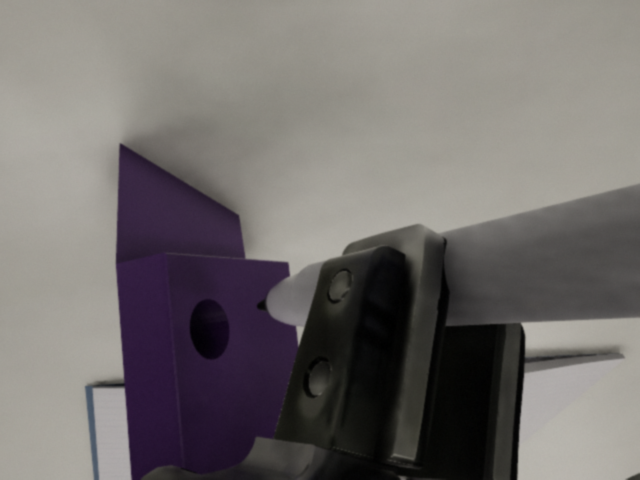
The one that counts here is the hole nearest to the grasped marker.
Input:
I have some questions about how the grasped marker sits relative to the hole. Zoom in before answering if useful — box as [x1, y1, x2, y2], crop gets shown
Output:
[170, 200, 400, 430]
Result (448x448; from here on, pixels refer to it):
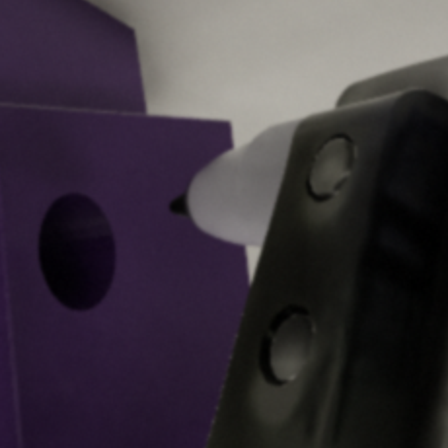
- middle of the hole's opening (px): (78, 251)
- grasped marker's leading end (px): (178, 205)
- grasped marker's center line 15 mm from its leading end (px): (237, 197)
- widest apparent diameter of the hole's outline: 118 px
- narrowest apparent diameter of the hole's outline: 77 px
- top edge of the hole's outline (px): (71, 192)
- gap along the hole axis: 13.2 mm
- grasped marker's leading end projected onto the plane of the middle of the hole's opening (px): (104, 217)
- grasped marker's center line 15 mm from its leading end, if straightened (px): (270, 191)
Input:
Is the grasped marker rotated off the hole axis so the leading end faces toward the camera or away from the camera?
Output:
away
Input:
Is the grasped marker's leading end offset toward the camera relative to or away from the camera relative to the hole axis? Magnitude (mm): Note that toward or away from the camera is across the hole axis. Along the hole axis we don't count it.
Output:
away, 6.7 mm
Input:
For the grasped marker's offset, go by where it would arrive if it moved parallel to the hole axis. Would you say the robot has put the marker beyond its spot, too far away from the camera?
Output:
Yes
